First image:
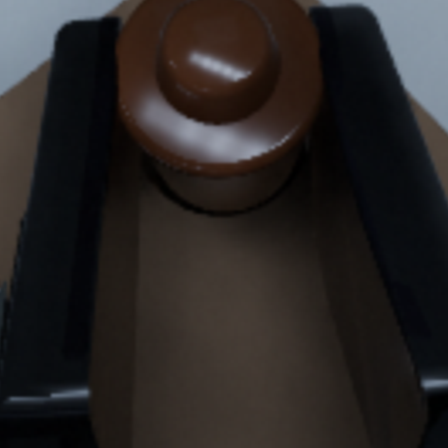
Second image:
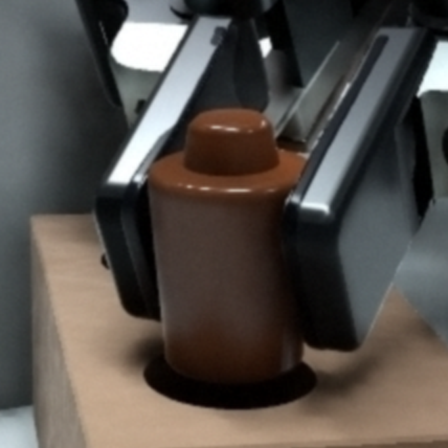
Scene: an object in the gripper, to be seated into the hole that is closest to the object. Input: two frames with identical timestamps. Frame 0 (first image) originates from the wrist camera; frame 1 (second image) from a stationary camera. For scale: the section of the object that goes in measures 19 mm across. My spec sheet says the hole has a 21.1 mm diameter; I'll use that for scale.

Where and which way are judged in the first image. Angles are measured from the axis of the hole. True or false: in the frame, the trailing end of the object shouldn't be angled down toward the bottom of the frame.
False
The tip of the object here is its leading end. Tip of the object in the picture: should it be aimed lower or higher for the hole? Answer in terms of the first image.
higher
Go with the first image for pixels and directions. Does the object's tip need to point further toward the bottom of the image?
No
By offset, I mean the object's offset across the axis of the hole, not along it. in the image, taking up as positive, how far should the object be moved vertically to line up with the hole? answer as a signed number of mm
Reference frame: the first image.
+1.9 mm
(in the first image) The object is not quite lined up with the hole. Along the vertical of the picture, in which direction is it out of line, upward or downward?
Downward
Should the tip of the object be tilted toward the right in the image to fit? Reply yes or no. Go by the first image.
yes
